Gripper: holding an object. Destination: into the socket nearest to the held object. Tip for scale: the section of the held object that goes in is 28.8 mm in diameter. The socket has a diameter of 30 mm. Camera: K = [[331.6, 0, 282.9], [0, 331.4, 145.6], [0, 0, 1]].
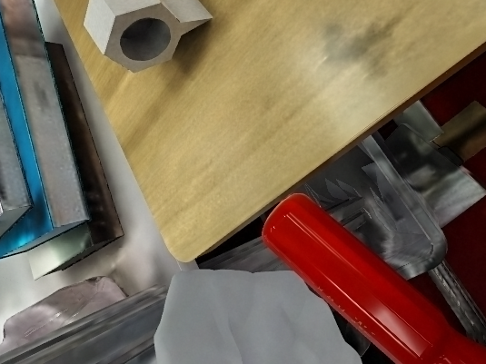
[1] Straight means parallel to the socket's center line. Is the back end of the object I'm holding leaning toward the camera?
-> No.

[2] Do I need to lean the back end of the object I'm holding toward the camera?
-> Yes.

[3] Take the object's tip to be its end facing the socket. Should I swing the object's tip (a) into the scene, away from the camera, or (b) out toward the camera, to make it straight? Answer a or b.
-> a

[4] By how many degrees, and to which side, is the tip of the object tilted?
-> 12° to the left

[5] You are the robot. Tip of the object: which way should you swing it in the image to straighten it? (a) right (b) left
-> a

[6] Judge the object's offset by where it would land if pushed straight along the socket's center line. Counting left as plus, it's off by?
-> -1.6 mm

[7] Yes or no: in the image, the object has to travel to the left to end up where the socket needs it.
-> Yes

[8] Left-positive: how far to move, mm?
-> 1.6 mm
